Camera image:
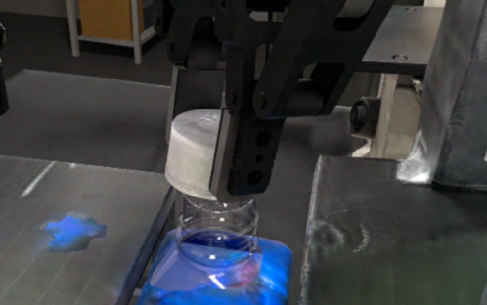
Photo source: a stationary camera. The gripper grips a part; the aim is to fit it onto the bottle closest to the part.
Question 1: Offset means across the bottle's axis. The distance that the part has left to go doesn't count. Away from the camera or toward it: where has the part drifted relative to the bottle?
Toward it

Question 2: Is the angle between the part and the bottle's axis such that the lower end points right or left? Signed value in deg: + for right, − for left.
-6

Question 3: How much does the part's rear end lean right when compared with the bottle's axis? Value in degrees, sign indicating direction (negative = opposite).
6
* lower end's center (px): [212, 176]
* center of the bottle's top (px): [219, 191]
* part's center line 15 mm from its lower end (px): [216, 145]
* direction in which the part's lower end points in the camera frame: [-0.10, 0.86, 0.50]
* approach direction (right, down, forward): [0.01, 0.85, 0.52]
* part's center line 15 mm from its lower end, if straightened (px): [212, 145]
